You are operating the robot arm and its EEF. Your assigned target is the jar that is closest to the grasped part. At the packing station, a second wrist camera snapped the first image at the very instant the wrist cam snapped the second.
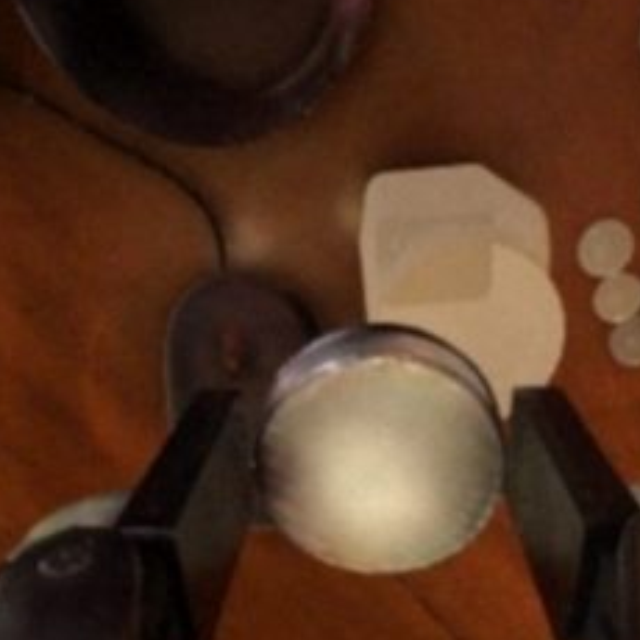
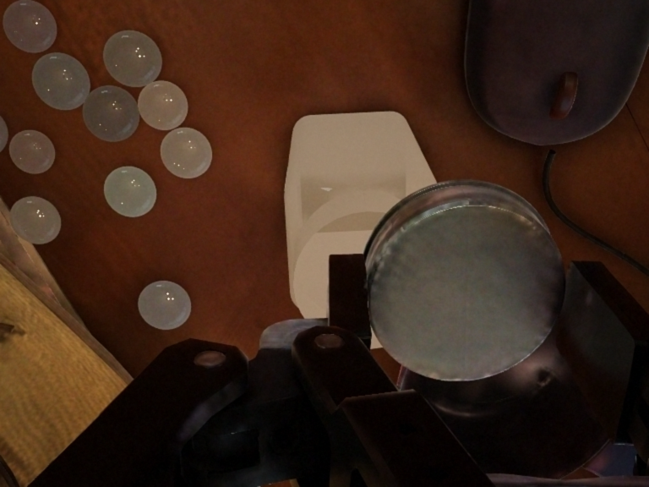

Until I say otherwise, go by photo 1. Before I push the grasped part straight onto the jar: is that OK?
No. Move the grasped part 0.0195 m right and 0.0088 m to the near side. Then push it straight on.
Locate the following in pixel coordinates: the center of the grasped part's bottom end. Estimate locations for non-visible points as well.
(380, 440)
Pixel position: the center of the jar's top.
(470, 342)
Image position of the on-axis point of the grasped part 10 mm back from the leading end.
(380, 469)
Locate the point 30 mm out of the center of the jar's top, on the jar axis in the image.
(494, 408)
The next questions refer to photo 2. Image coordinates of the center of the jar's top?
(368, 282)
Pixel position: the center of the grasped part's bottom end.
(456, 273)
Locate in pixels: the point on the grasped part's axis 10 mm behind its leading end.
(465, 293)
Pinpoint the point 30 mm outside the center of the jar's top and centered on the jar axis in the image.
(377, 343)
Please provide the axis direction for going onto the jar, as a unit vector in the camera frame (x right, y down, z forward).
[-0.02, -0.39, 0.92]
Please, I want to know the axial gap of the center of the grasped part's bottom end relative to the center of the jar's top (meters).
0.0186 m
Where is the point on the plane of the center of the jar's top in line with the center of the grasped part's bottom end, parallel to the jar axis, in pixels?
(443, 241)
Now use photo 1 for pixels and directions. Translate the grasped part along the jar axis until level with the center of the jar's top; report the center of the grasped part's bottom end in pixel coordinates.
(381, 397)
